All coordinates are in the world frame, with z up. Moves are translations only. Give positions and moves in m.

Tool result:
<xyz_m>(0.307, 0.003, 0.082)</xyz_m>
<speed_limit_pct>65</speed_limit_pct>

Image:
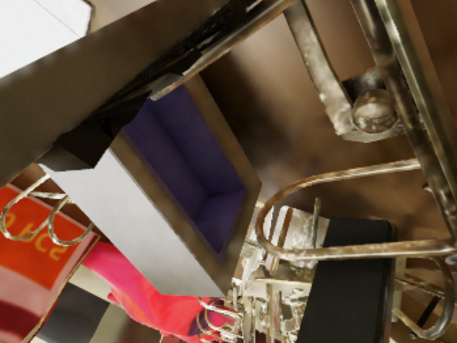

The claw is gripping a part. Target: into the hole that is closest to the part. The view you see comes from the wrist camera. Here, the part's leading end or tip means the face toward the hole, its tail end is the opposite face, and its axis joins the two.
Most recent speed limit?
65%
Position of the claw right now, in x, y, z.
(0.307, 0.003, 0.082)
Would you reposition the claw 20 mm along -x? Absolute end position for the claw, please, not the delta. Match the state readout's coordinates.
(0.287, 0.003, 0.082)
